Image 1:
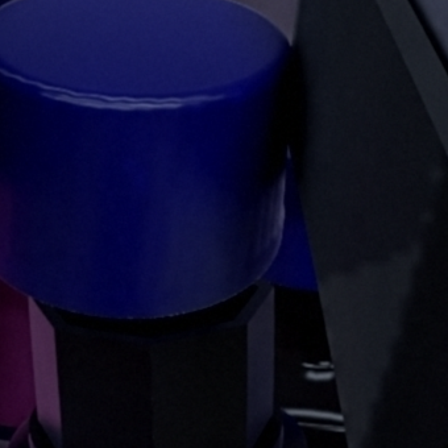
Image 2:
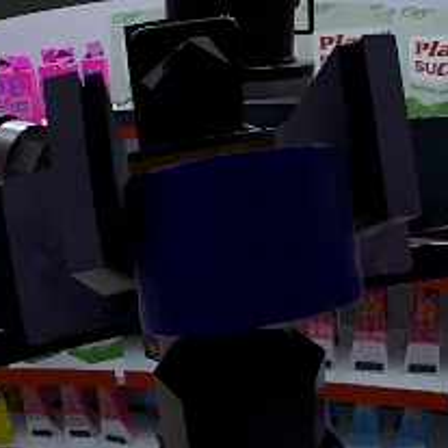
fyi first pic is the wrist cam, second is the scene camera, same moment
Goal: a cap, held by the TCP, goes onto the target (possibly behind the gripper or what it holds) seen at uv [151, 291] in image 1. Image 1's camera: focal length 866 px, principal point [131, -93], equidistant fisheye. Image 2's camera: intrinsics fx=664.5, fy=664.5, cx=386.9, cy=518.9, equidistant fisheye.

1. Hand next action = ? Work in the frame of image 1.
Tilt the cap's top 4° to the left and 16° further from the camera, pivoting on its leading end. Shift the cap 0.2 cm to the right. Then push it straight on.
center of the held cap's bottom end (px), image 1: [126, 221]
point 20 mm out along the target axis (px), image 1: [144, 86]
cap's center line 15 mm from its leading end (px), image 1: [131, 75]
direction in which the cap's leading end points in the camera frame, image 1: [-0.03, 0.97, 0.23]
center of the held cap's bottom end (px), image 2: [252, 306]
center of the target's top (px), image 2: [239, 360]
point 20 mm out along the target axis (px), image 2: [232, 215]
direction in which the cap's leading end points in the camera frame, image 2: [0.09, 0.87, 0.49]
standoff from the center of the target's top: 0.7 cm
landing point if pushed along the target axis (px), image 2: [255, 356]
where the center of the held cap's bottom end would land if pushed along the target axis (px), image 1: [129, 294]

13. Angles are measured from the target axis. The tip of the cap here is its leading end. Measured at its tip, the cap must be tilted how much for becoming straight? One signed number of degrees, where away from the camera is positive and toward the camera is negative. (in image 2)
+16°

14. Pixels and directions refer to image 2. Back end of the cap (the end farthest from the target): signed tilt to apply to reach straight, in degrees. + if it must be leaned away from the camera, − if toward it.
-16°
